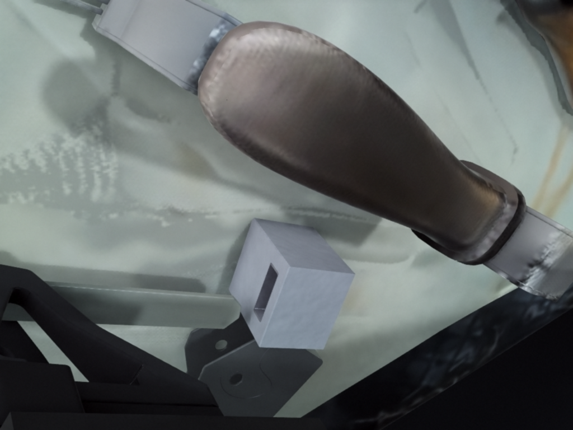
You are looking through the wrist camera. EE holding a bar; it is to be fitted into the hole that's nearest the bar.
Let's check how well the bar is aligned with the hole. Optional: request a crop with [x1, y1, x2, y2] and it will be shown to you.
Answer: [110, 220, 310, 420]
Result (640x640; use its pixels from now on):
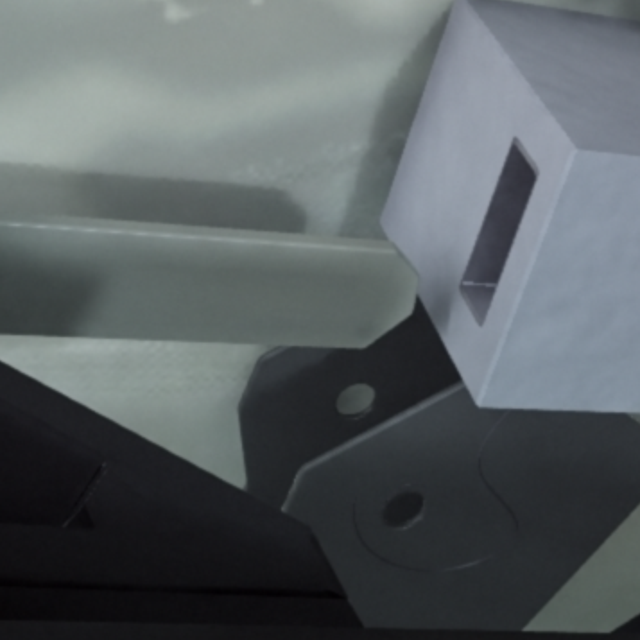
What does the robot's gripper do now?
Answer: Tilt the bar's back end 2.2 deg farther from the camera, pivoting on its leading end. Roll it 4.4 deg counterclockwise, as seen from its back end. Shift the bar 8.3 mm up in the image and 9.3 mm closer to the camera. Then push it straight in.
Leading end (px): [415, 295]
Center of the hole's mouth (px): [497, 232]
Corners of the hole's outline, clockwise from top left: [513, 141], [537, 175], [482, 322], [461, 285]
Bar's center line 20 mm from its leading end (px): [261, 285]
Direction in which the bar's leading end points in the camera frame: [0.85, 0.14, 0.50]
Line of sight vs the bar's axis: 63.2 deg
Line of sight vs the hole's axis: 63.0 deg
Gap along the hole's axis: 5.7 mm
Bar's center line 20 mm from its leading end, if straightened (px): [258, 285]
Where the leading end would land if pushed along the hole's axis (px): [458, 298]
